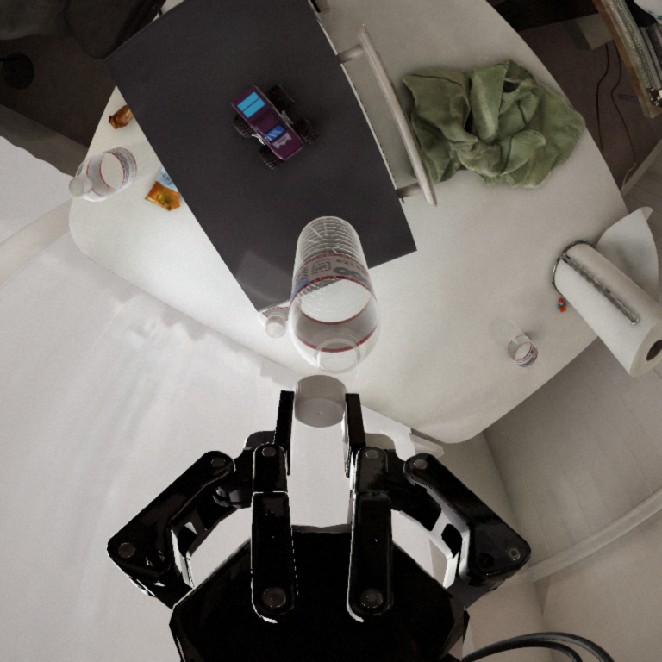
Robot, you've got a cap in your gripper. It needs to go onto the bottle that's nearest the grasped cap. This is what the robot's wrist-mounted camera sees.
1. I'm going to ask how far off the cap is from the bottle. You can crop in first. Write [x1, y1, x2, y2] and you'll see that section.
[250, 270, 410, 430]
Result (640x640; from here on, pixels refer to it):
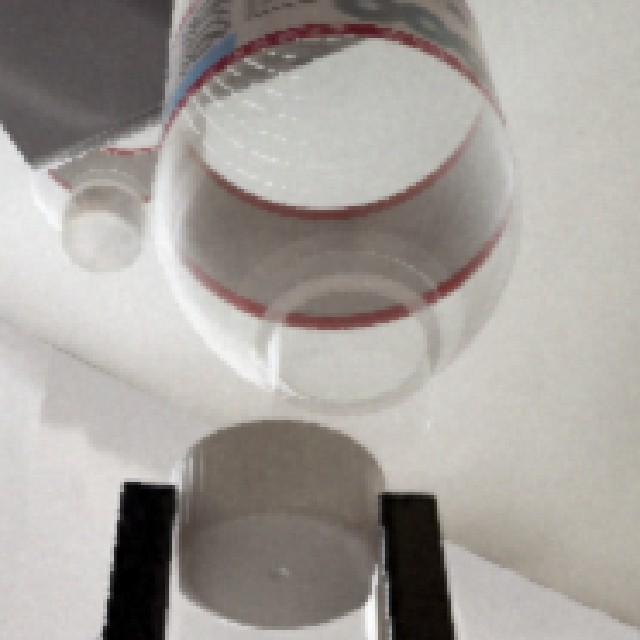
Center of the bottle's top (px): (348, 352)
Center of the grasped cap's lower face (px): (278, 492)
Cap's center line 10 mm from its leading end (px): (278, 555)
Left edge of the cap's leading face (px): (170, 495)
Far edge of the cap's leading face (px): (283, 557)
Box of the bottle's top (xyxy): [254, 279, 441, 419]
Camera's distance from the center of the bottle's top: 20.3 cm
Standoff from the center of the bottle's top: 36.7 mm
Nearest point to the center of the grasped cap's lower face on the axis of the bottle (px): (363, 536)
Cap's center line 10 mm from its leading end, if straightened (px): (279, 553)
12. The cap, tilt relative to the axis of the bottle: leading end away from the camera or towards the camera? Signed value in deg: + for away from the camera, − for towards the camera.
-2
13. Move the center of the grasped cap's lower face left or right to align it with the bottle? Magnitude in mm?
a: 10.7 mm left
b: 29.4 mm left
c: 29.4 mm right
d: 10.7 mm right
d
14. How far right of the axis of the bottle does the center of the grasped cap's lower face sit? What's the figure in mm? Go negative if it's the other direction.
-10.7
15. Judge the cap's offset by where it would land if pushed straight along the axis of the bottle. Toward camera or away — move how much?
9.5 mm away from the camera.
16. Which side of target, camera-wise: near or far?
Near.
